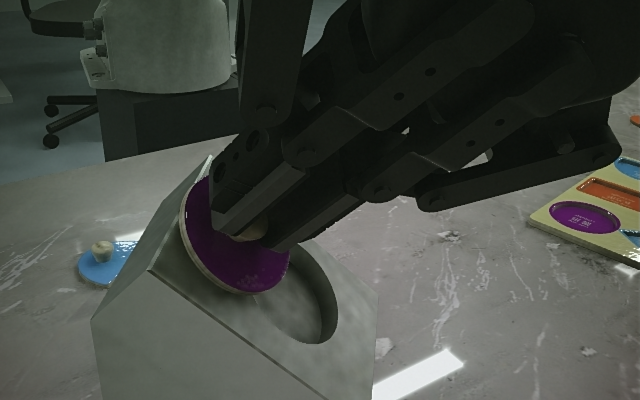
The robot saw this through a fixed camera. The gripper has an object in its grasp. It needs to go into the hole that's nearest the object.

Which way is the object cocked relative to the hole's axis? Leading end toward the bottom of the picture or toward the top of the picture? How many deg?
5° up
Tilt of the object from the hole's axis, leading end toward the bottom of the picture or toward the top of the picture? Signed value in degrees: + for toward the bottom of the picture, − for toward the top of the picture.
-5
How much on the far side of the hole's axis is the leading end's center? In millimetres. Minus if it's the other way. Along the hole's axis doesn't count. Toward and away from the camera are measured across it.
-14
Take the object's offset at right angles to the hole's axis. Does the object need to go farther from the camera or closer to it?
Farther from the camera, by 14 mm.
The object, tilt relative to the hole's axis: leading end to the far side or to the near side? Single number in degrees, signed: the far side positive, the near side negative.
8
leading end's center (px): [234, 234]
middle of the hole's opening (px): [293, 286]
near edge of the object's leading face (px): [192, 261]
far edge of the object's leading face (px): [270, 211]
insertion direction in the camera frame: [-0.68, 0.55, 0.48]
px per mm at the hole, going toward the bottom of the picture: 2.9
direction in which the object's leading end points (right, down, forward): [-0.68, 0.43, 0.59]
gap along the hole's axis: 4 mm
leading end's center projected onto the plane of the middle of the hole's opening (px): [227, 240]
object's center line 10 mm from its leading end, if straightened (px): [253, 218]
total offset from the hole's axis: 29 mm
